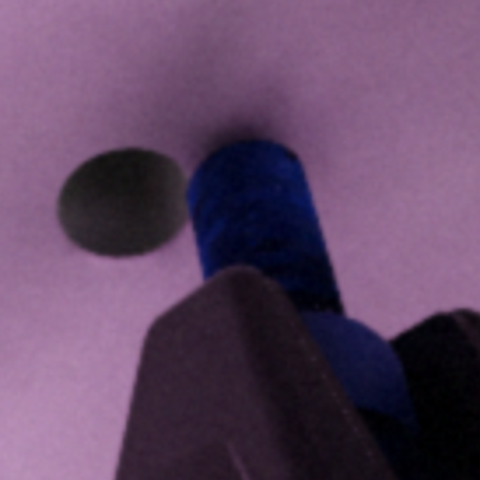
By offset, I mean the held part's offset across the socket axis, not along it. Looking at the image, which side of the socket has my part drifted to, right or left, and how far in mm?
Right, 8.1 mm
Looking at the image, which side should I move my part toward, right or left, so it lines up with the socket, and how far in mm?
Left, 8.1 mm
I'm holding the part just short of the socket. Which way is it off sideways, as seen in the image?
Right.
